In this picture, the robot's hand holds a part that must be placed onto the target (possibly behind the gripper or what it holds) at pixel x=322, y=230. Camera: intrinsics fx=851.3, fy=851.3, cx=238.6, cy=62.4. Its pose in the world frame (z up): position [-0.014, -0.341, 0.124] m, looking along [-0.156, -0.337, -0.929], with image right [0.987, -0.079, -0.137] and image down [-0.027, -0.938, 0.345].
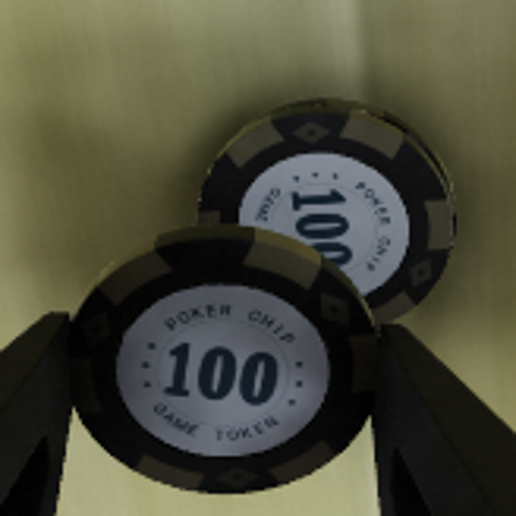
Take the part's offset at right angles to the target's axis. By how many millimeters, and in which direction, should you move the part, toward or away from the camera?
4 mm toward the camera
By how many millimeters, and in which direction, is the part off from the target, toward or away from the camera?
4 mm away from the camera
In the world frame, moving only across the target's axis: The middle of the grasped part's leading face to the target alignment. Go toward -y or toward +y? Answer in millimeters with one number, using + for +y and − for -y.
2
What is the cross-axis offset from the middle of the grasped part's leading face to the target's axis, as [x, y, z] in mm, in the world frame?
[11.6, 1.8, 0.0]
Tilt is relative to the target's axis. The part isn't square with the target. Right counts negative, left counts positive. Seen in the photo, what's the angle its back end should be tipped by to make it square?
7°
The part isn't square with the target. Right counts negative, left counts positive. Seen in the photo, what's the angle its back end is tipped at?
-7°
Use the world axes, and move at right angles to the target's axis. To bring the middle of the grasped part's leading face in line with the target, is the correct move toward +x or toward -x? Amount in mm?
+x, 12 mm
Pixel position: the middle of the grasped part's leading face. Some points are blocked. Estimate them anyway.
(223, 357)
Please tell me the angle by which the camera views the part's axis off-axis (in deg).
40°
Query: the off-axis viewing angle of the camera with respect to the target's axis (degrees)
31°
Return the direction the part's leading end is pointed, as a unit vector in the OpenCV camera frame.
[0.01, -0.35, 0.94]
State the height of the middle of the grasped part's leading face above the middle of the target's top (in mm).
28 mm
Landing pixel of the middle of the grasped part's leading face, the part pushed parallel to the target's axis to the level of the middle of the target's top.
(250, 239)
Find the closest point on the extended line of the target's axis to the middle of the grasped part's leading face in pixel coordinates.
(312, 348)
